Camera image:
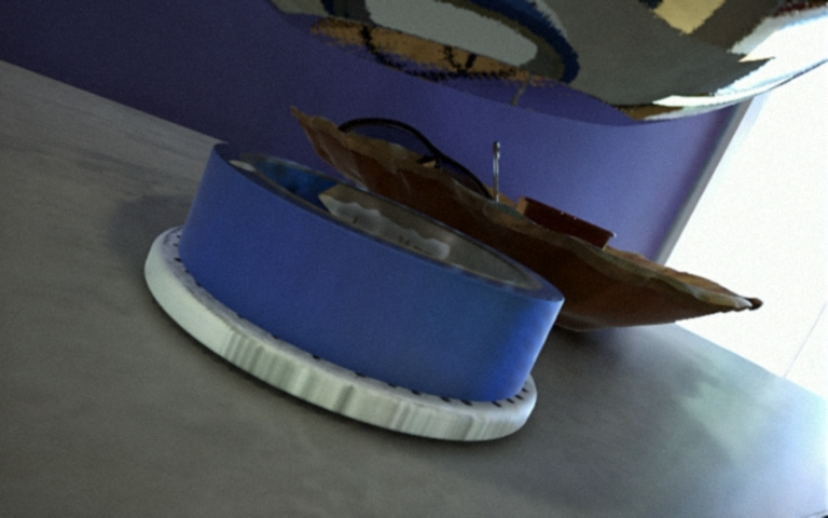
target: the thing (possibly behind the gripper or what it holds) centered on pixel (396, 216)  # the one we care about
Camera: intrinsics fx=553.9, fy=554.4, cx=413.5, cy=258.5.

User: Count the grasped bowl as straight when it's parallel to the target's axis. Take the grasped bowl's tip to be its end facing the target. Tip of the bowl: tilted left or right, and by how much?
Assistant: Right by 7°
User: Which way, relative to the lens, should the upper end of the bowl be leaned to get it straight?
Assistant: Away from the lens
